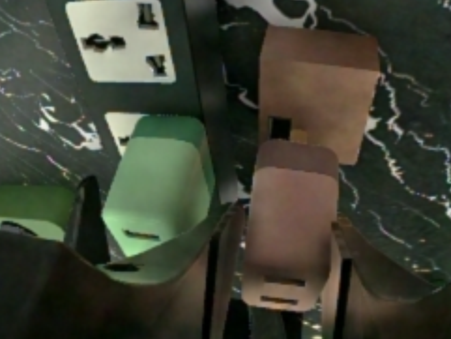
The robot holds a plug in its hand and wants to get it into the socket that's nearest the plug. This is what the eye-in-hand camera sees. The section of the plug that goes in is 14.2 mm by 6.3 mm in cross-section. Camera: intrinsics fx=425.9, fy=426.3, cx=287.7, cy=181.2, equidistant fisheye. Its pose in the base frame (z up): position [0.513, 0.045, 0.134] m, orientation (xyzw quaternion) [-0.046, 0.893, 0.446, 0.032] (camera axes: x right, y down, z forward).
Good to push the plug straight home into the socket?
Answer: Not yet. Turn the plug 4° counterclockwise, as seen from its tail end. Shift the plug 7 mm left. Then push it straight in.
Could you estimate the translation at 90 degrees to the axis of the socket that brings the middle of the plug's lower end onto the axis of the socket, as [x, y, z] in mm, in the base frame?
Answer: [7.3, -0.2, 0.0]
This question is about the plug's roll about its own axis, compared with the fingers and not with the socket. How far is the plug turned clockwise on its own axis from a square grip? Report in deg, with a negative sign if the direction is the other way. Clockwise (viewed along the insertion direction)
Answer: 6
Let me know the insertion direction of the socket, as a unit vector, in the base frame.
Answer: [0.00, 0.00, -1.00]
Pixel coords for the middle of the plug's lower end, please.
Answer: (296, 141)
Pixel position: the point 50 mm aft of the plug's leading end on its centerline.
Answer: (285, 260)
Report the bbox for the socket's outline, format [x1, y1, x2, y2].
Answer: [268, 118, 290, 148]
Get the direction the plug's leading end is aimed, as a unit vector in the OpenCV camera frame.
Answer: [0.09, -0.81, 0.58]
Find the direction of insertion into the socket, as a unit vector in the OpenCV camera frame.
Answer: [0.10, -0.79, 0.60]
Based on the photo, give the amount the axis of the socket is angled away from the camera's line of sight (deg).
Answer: 47°
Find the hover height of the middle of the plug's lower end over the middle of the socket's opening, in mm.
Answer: 3 mm
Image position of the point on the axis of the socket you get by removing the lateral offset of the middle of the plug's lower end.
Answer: (278, 139)
